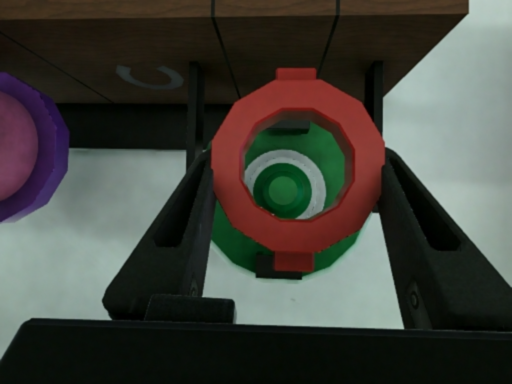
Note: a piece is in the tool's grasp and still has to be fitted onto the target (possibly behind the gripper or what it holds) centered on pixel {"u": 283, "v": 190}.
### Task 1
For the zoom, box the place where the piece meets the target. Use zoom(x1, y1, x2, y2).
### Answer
zoom(120, 20, 420, 320)
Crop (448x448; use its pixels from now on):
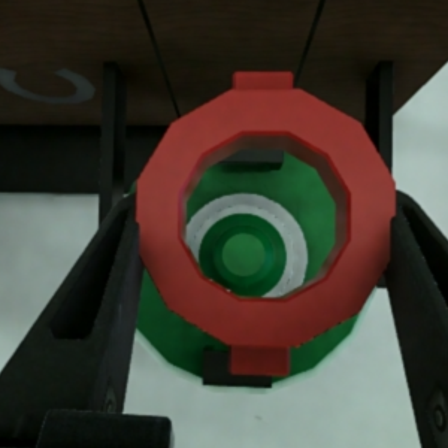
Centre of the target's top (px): [243, 254]
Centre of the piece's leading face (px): [259, 222]
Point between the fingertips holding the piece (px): [260, 205]
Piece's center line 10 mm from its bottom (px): [262, 217]
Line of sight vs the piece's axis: 8°
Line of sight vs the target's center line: 3°
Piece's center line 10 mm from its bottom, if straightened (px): [262, 218]
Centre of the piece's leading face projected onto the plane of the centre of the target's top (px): [255, 231]
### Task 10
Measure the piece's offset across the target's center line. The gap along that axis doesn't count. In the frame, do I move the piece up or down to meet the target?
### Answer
down
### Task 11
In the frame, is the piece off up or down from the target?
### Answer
up
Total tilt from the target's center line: 1°
